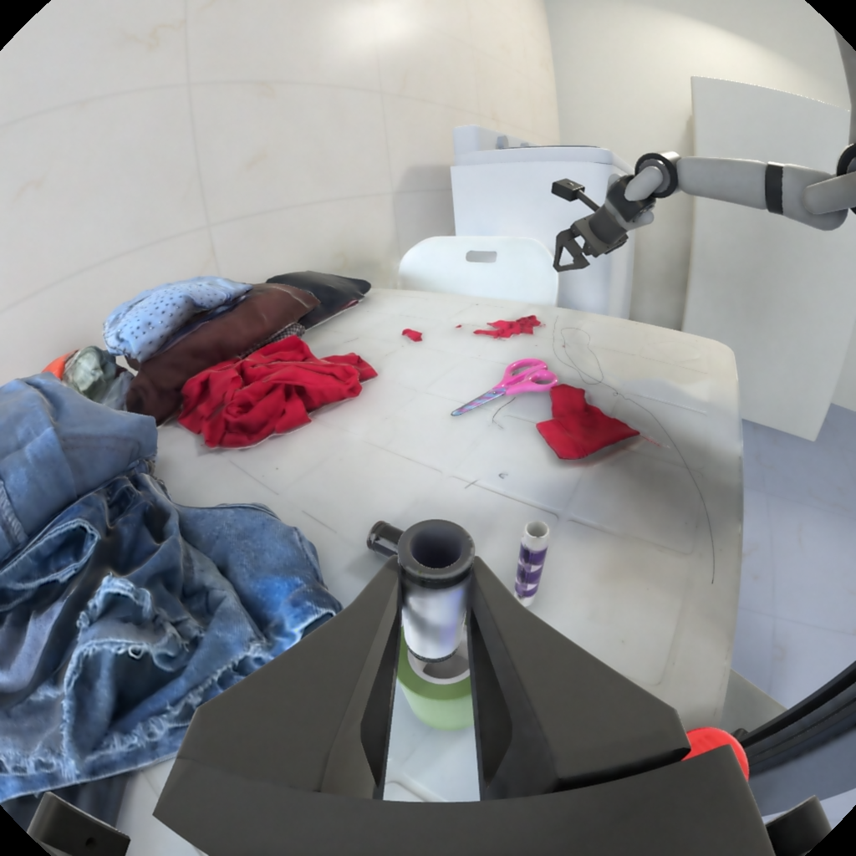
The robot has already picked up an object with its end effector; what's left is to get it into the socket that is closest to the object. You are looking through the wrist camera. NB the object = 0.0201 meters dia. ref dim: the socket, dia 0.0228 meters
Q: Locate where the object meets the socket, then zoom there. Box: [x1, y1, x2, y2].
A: [330, 510, 540, 720]
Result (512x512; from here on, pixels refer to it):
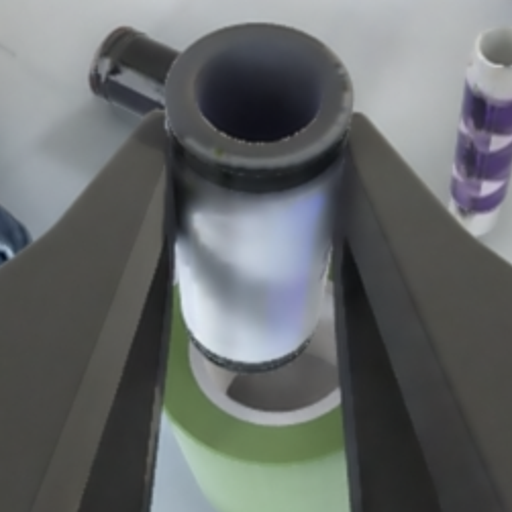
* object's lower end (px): (251, 316)
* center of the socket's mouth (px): (278, 344)
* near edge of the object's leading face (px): (260, 375)
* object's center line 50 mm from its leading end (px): (258, 128)
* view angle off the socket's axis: 24 degrees
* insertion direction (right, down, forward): [0.09, 0.83, 0.55]
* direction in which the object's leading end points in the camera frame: [0.00, 0.82, 0.57]
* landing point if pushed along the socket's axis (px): (252, 322)
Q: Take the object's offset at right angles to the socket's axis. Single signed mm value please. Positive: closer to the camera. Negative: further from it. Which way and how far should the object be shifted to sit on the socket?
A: 4.5
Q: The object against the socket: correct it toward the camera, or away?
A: toward the camera
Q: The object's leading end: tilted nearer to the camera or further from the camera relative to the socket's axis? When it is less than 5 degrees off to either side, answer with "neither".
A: neither
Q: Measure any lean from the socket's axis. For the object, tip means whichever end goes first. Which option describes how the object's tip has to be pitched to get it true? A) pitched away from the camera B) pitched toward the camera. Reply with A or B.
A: B
